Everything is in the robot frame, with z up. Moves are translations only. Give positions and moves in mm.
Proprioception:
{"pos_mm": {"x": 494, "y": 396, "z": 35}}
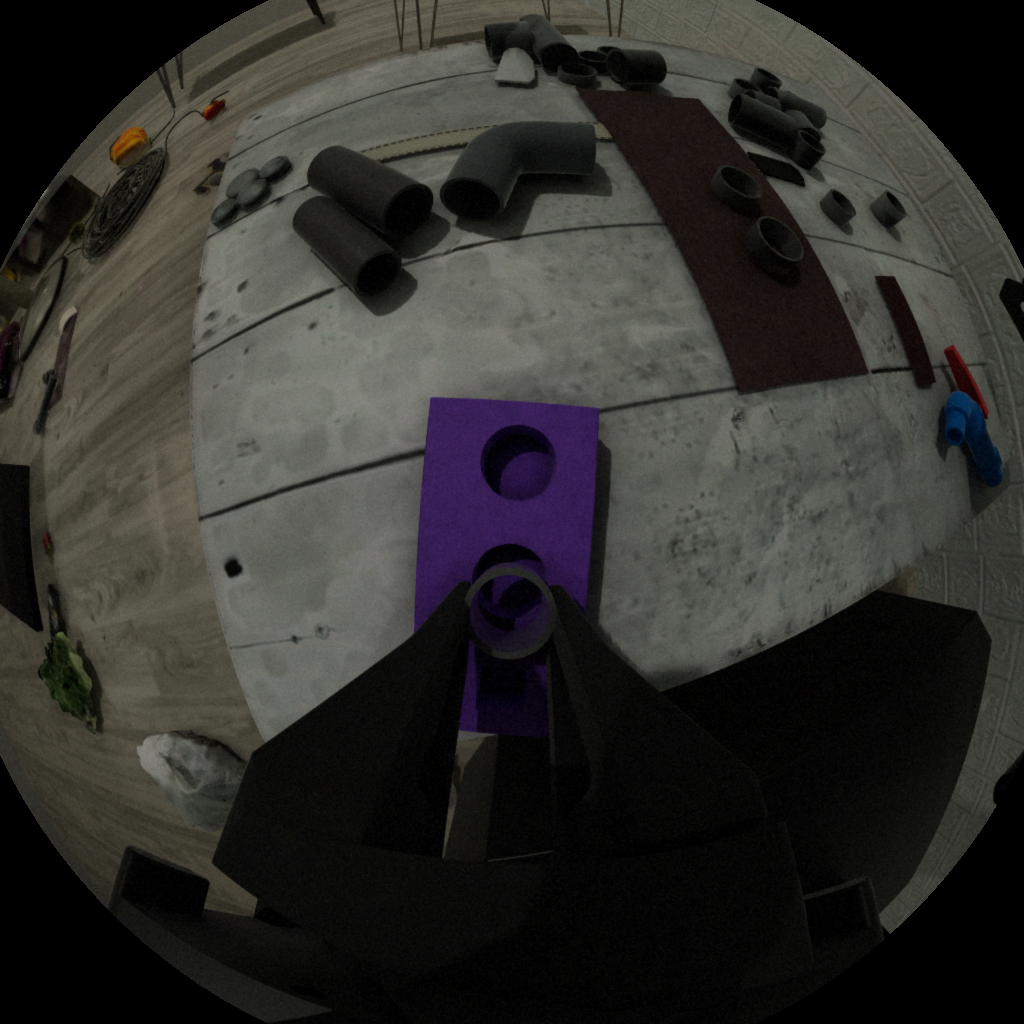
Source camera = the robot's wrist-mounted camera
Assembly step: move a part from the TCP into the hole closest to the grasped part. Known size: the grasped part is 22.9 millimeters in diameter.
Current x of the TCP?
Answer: 494

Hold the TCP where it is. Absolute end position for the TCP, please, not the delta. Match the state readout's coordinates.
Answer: {"x": 494, "y": 396, "z": 35}
